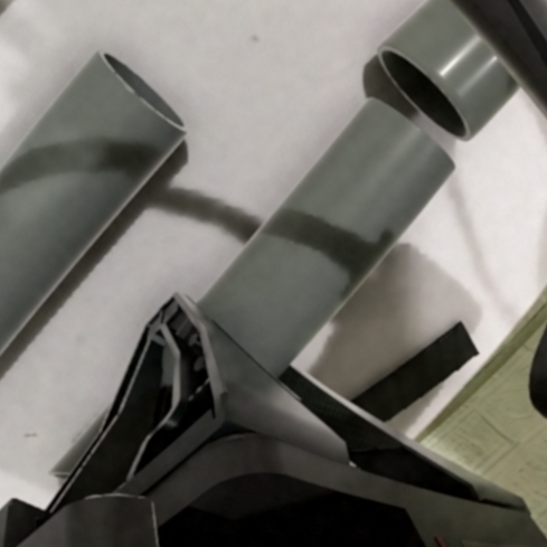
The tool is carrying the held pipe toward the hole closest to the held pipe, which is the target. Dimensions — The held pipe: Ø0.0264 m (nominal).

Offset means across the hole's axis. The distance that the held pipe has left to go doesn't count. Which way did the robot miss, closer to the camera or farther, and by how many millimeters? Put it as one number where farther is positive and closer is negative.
-2 mm
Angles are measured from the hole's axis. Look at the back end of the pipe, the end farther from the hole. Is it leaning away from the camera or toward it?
Away
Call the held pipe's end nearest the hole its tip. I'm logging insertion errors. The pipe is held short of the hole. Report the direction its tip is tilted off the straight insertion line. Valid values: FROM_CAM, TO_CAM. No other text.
TO_CAM
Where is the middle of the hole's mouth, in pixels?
[423, 93]
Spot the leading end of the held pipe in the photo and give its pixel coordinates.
[412, 133]
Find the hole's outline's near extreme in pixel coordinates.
[434, 82]
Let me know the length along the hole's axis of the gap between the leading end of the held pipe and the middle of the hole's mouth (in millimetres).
9 mm
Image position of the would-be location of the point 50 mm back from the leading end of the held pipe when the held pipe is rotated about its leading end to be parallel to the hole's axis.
[255, 280]
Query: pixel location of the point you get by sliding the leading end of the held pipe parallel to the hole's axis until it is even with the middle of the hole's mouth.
[439, 106]
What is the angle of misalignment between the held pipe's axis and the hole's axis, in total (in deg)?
7.1°
